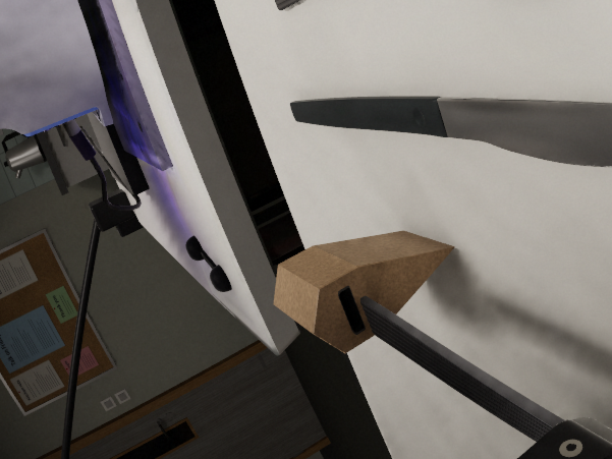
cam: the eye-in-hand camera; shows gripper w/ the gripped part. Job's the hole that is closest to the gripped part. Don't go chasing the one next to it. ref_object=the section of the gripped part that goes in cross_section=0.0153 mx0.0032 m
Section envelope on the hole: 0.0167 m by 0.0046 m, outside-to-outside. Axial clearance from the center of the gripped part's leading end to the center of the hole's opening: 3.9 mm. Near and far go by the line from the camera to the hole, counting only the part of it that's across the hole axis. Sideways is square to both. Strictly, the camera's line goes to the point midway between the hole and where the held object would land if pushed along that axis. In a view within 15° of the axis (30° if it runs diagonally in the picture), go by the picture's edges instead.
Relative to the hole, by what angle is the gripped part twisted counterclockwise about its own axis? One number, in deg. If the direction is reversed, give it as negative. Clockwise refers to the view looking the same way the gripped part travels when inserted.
2

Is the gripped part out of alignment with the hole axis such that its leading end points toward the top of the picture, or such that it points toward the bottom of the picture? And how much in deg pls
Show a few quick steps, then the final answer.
Leading end at (367, 314)
50 mm back along its center line: (460, 375)
If it were straight, that would be at (463, 366)
The difference has a component of 9.7 px toward the bottom of the picture
At about 3.67 px/mm, that's 9.7 / 3.67 = 2.6 mm
Its back end leans asin(2.6 / 50) = 3° that way, so its leading end points toward the top of the picture
So: Up, 3°

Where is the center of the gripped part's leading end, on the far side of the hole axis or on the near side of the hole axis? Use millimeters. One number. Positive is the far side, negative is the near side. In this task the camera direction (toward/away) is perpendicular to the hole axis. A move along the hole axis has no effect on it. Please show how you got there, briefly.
Leading end at (367, 314), hole at (351, 311)
Gap along the axis ≈ 3.9 mm
Pushed straight in, it lands at (362, 311)
Its miss has a component of 8.9 px to the far side
Scale that way ≈ 2.43 px/mm
Offset = 8.9 / 2.43 = 3.7 mm
So: 3.7

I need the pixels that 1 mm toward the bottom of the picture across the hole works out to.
3.0

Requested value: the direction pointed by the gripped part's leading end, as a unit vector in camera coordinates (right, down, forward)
[-0.51, -0.13, 0.85]
